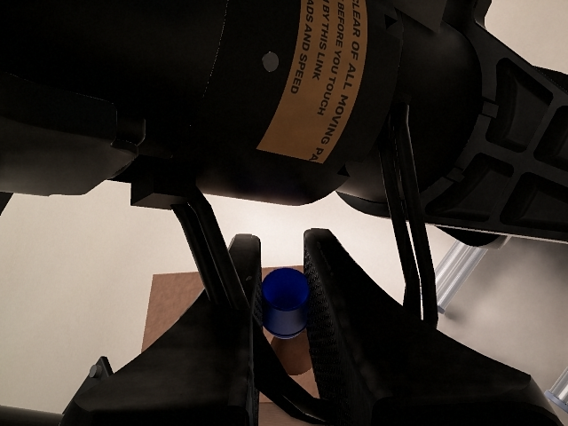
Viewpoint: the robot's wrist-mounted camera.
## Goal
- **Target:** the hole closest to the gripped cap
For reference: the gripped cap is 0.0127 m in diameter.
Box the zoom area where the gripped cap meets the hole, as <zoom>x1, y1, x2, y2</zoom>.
<zoom>230, 256, 400, 426</zoom>
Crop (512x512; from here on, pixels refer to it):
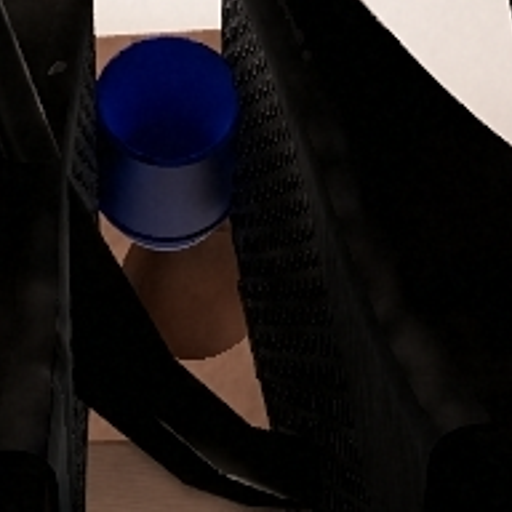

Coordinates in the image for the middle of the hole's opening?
(193, 281)

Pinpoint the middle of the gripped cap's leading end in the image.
(165, 197)

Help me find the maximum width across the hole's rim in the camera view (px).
155

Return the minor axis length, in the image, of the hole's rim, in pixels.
147

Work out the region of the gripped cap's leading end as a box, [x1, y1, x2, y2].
[102, 141, 228, 256]

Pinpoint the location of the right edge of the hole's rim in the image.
(269, 277)

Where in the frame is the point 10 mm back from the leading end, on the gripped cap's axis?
(167, 138)

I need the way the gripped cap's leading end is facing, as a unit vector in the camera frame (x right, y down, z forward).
[-0.01, 0.63, 0.78]

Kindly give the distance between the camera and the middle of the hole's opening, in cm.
18.2 cm

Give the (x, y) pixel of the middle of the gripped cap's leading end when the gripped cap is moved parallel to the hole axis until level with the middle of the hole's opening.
(248, 330)

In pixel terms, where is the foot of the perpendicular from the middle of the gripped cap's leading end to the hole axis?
(96, 136)

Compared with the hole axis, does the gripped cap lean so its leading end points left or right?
Left

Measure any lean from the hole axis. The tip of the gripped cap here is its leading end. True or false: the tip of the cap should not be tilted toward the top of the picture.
False

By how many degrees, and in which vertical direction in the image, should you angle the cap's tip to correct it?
9.3° up

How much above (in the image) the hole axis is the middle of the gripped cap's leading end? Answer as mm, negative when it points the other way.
-5.8

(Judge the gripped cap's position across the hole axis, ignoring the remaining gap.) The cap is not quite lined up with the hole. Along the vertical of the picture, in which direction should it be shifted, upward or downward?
Upward

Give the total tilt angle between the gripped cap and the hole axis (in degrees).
15.1
